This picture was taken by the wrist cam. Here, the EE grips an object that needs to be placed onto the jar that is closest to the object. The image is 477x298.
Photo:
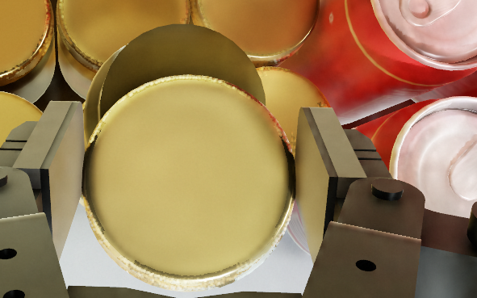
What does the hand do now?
Swing the object's top 10° right and 9° down in the image, pivoting on its leading end. Move the object 2.09 cm up in the image. Then push it straight on.
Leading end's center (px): (188, 183)
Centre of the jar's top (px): (185, 104)
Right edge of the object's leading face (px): (294, 180)
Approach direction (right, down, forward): [-0.14, 0.18, 0.97]

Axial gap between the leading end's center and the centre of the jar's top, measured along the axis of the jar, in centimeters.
Hard to tell when looking along the axis: probably 0.00 to 1.50 cm. A side view would settle it.
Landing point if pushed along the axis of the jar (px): (183, 185)
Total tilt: 13°
